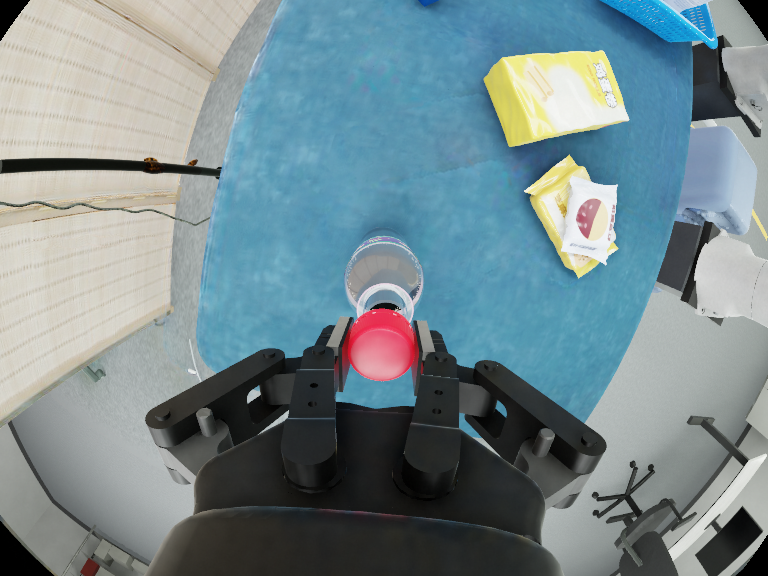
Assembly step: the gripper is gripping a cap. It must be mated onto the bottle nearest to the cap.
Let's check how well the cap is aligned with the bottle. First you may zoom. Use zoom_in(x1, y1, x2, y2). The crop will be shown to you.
zoom_in(330, 270, 430, 370)
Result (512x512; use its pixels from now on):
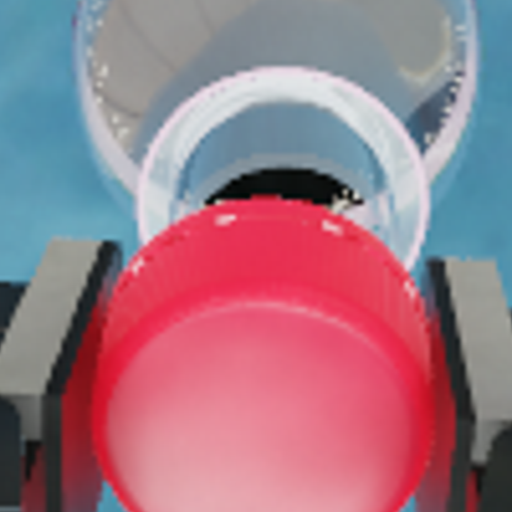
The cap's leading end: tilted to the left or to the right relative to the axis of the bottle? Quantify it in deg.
1.5 degrees right
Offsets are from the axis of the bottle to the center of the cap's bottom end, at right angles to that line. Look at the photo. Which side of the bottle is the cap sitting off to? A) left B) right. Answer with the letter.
A
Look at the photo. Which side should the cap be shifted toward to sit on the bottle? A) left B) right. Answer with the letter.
B
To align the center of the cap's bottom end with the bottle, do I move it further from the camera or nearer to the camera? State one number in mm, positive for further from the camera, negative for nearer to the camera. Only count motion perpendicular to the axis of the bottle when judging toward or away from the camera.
-1.4
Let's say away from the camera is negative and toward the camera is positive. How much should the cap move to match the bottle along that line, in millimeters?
+1.4 mm
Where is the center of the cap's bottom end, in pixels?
(266, 344)
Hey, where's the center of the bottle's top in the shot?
(285, 265)
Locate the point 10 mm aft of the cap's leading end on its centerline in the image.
(263, 399)
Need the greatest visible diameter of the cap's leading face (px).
323
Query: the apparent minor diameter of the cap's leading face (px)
279
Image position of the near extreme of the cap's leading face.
(263, 197)
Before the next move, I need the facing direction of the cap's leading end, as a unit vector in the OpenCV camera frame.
[0.02, -0.35, 0.94]
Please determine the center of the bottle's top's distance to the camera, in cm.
16.7 cm
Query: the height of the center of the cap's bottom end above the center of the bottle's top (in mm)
16.4
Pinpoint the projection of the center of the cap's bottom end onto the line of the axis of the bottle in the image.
(287, 331)
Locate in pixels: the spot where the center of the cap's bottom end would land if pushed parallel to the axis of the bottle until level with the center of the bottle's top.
(266, 277)
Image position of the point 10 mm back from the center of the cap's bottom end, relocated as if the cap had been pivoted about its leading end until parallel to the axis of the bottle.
(266, 392)
